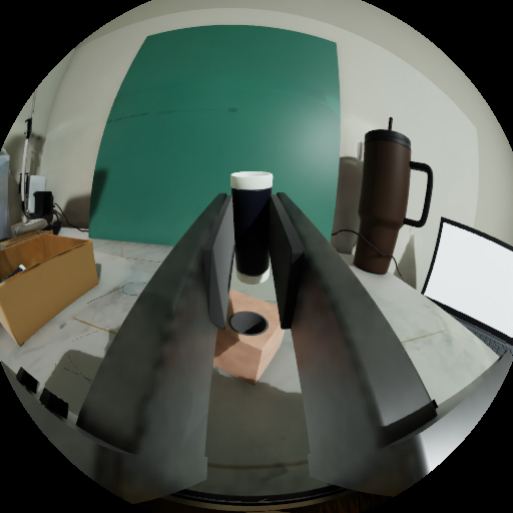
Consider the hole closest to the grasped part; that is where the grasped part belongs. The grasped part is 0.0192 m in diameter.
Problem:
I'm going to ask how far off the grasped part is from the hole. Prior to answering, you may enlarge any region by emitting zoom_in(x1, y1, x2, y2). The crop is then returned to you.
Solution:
zoom_in(70, 130, 360, 420)
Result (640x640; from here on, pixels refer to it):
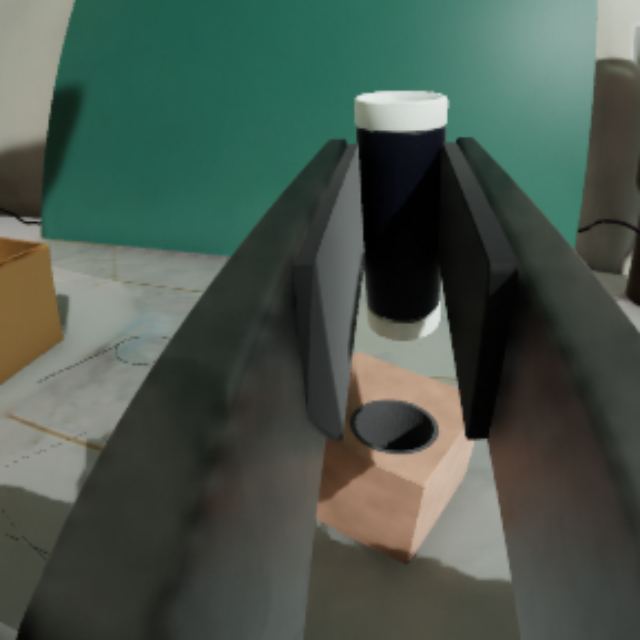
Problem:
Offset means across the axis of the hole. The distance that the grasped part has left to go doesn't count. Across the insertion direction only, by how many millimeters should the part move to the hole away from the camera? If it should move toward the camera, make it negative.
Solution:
-14 mm
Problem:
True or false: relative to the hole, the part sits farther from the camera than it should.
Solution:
True
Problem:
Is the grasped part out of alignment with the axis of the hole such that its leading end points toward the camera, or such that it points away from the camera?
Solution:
away
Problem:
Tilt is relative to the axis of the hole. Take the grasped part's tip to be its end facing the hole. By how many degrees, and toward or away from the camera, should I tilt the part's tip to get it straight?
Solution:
14 degrees, toward the camera.
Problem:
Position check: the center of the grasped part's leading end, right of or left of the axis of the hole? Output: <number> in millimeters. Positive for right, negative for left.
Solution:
-1
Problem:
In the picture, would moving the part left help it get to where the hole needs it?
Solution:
No
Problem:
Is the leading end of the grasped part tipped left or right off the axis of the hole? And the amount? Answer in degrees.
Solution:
6° right
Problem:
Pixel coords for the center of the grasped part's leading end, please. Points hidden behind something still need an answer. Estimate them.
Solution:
[403, 318]
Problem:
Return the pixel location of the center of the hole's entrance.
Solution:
[394, 424]
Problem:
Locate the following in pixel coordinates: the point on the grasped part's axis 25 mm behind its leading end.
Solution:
[402, 233]
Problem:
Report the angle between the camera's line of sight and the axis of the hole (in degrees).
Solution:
52
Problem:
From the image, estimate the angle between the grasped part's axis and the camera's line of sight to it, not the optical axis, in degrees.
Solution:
52
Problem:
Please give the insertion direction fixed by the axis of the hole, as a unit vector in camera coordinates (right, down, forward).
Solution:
[-0.13, 0.94, 0.31]
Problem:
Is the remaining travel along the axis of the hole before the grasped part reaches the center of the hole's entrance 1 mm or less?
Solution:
no
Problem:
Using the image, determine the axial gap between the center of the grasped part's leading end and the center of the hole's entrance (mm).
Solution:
25
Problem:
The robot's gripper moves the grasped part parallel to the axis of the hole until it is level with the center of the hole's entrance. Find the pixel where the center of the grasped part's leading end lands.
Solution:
[393, 395]
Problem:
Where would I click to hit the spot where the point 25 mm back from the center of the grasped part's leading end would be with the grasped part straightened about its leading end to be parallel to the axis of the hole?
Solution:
[415, 226]
